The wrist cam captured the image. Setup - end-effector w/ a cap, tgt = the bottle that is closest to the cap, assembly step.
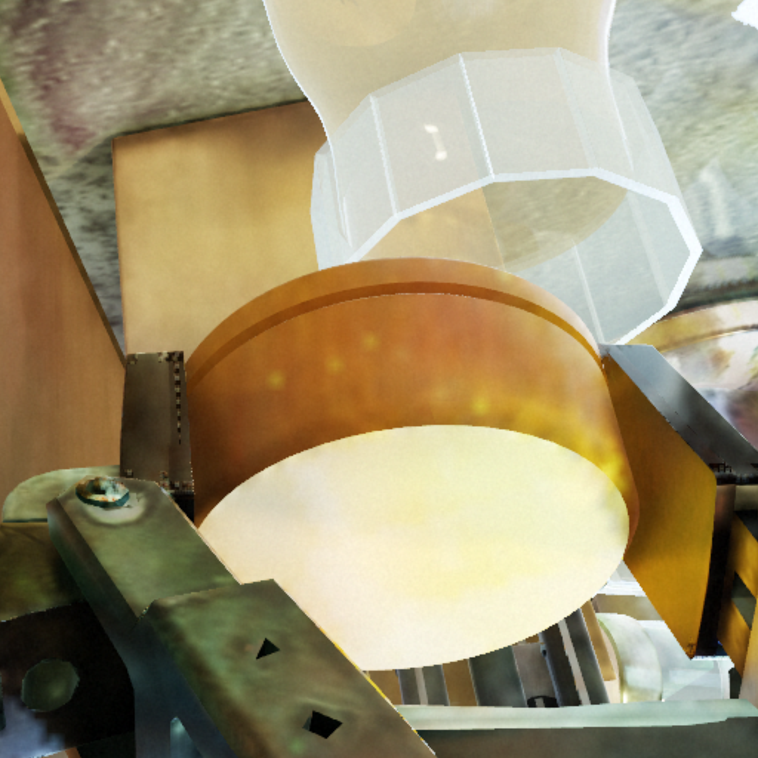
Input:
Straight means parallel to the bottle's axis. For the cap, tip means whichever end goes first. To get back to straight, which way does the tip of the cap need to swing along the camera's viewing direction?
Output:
Toward the camera
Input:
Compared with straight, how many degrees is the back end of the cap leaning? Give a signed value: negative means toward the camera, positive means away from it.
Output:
-10.0°
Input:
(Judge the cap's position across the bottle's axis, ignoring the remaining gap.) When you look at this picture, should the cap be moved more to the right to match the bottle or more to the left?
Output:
right
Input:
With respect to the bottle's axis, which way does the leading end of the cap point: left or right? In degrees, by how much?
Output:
0.0°
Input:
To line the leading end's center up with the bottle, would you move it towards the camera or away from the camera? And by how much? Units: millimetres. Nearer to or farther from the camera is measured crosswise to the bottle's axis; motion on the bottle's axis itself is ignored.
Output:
0 mm
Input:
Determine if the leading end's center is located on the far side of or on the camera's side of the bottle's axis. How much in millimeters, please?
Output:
0 mm
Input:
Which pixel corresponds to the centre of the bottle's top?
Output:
(510,292)
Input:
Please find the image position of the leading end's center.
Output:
(383,404)
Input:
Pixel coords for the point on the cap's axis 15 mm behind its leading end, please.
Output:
(399,499)
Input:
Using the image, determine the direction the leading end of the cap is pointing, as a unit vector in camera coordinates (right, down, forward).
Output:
[-0.02, -0.70, 0.72]
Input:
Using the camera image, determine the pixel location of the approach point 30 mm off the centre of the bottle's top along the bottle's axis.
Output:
(565,499)
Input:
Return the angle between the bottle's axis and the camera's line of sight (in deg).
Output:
56.0°
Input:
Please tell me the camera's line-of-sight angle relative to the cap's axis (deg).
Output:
49.6°
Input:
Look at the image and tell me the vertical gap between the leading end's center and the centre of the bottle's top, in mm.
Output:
12 mm
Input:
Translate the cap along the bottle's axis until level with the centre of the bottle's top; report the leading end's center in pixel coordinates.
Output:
(368,324)
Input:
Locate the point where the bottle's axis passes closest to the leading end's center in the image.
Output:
(531,372)
